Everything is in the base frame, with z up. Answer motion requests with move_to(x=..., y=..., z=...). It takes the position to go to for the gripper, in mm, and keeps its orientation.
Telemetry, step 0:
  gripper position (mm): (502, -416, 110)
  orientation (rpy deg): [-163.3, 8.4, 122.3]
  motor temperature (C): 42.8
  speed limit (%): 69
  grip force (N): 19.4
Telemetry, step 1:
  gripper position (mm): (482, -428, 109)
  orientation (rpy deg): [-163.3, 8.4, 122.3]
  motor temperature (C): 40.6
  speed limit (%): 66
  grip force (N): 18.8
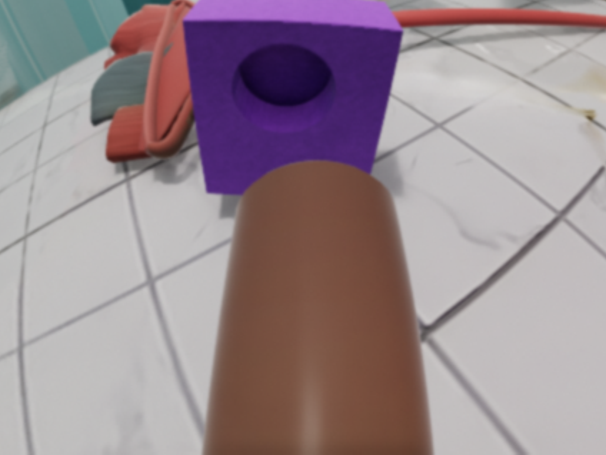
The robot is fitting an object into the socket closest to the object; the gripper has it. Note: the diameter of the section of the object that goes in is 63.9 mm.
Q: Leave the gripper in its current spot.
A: move_to(x=482, y=-428, z=109)
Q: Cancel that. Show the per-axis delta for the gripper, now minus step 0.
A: (-20, -12, -1)
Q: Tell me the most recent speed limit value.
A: 66%
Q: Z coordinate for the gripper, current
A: 109
